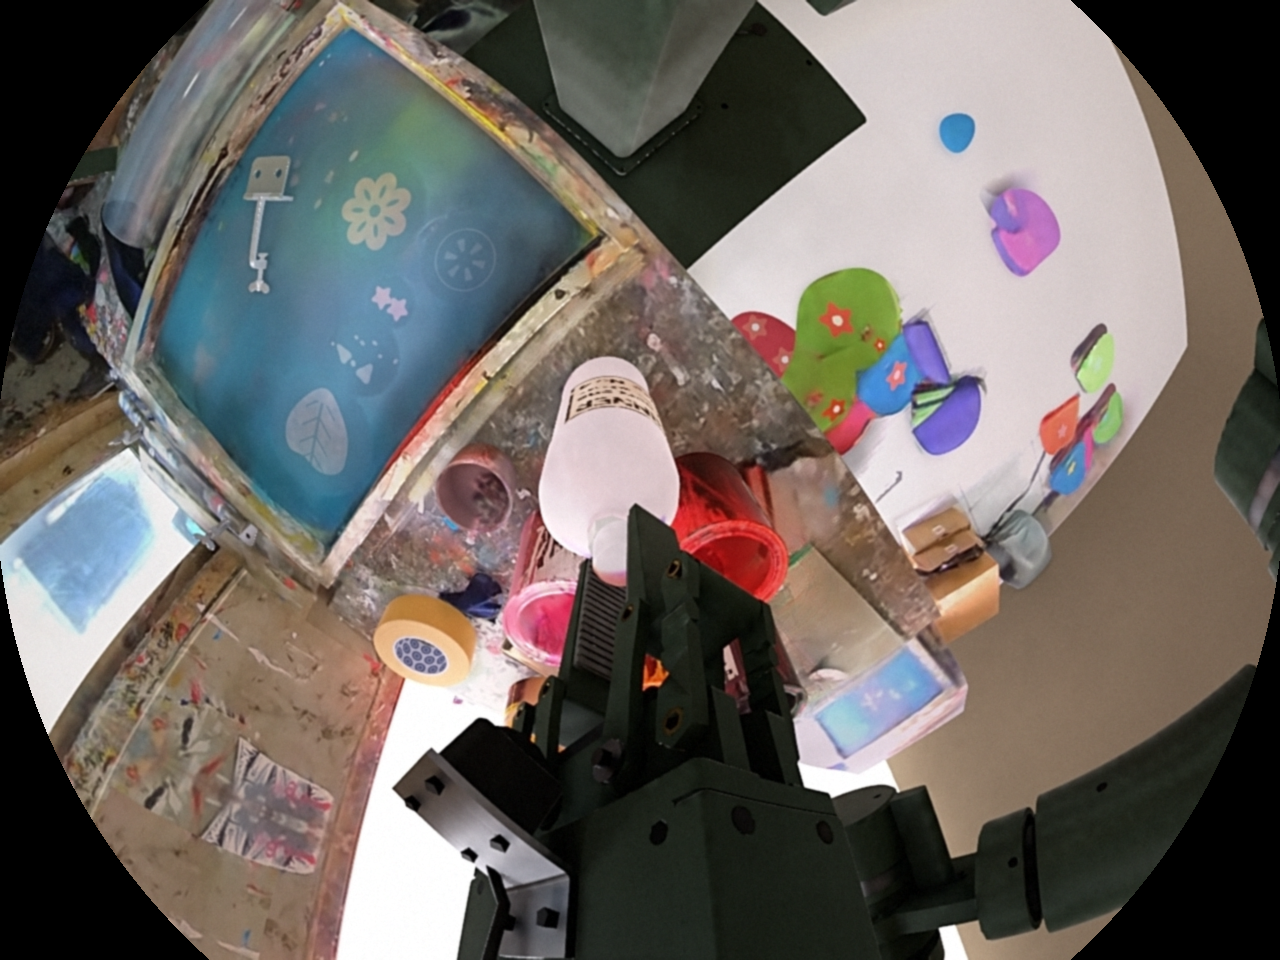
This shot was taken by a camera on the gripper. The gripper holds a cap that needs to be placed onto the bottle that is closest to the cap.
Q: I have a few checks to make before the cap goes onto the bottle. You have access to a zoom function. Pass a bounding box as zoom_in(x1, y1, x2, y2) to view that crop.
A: zoom_in(560, 460, 680, 580)
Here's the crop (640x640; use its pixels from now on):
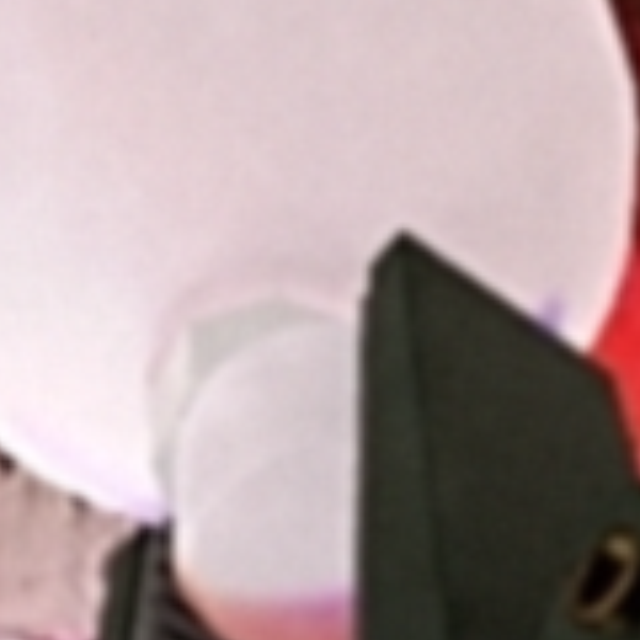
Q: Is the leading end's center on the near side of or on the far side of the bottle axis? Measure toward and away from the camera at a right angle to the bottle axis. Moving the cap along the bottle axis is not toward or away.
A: Near side
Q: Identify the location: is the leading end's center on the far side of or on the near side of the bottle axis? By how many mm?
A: Near side, 6 mm
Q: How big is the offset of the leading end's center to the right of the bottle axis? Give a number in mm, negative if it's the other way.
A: 6
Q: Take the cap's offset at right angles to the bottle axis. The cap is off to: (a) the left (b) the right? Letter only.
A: b
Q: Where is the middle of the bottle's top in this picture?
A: (275, 472)
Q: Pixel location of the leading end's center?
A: (337, 450)
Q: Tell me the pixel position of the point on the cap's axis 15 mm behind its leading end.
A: (341, 553)
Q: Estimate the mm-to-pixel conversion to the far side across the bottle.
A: 8.9
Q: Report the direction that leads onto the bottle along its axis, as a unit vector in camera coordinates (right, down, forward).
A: [-0.09, -0.46, 0.88]
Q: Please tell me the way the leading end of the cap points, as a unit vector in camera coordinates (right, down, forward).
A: [-0.06, -0.44, 0.90]
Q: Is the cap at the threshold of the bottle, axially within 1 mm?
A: No
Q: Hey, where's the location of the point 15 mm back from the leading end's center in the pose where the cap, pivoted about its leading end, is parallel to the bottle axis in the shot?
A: (347, 556)
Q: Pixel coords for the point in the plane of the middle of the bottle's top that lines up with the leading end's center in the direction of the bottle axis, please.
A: (333, 413)
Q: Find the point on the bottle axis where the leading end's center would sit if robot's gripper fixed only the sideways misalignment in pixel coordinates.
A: (278, 510)
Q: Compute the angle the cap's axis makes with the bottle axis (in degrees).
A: 2°
